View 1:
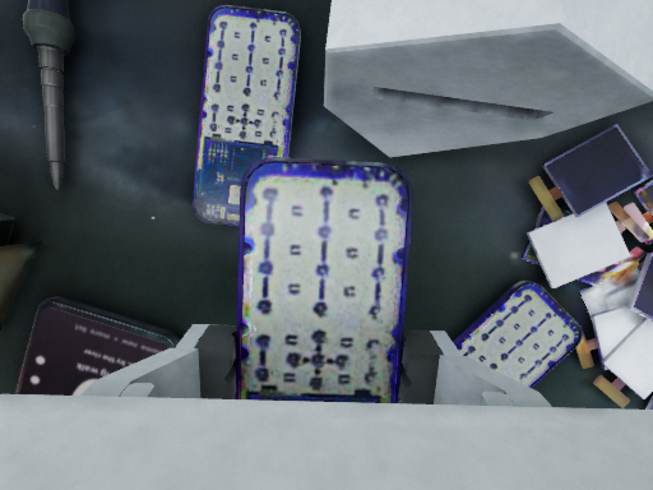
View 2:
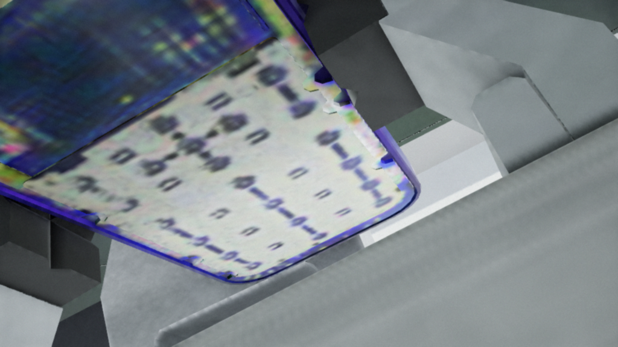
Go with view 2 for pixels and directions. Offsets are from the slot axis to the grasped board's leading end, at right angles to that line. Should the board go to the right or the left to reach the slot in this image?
The left
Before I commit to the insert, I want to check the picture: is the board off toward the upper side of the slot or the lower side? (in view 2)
It's off toward the upper side in the picture.
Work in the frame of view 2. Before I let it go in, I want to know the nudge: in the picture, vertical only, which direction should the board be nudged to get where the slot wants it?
Down
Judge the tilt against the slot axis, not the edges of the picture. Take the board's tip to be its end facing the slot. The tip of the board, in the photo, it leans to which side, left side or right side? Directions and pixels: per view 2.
right
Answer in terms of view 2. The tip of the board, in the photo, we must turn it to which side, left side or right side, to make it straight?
left
